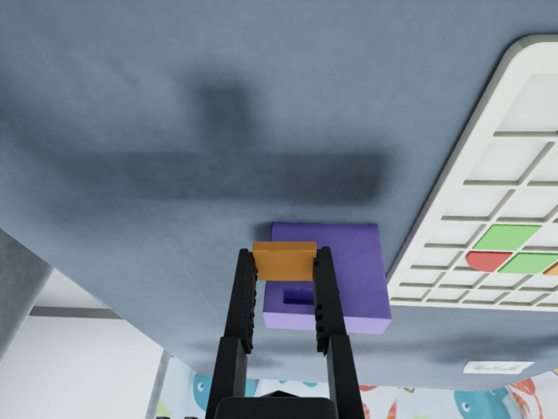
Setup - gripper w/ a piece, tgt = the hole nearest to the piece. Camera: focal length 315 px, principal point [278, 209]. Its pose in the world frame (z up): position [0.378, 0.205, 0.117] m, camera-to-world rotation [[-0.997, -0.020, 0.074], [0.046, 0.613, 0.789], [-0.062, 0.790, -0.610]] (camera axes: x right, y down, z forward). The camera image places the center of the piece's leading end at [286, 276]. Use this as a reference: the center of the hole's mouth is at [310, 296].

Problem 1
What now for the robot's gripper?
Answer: Swing the piece's back end 2° toward the viewer, pivoting on its leading end. Twist it 2° clockwise, as seen from its back end. Move the piece 12.3 mm to the right. Then push it straight in.

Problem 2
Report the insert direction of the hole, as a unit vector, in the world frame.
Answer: [0.00, 1.00, 0.00]

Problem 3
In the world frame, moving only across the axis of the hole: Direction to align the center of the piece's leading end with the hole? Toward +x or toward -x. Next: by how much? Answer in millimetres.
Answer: -x, 12.3 mm

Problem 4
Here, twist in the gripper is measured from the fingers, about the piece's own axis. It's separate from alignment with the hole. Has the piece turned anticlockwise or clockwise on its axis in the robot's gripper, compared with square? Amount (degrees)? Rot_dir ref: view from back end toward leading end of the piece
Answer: clockwise, 2°

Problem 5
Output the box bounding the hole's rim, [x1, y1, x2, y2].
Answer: [281, 286, 340, 306]

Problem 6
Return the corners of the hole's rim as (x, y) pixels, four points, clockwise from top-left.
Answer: [282, 286], [339, 289], [340, 306], [281, 303]

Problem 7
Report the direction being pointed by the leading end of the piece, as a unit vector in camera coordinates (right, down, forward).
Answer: [0.06, 0.64, 0.77]

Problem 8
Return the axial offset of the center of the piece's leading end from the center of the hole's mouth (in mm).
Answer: 26.2 mm

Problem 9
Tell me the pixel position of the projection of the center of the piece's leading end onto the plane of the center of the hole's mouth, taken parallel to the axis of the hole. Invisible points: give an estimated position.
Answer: [288, 298]

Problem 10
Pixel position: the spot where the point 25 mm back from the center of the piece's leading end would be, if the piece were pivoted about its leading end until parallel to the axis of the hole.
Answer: [285, 249]

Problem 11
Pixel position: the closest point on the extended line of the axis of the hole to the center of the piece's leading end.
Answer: [312, 274]
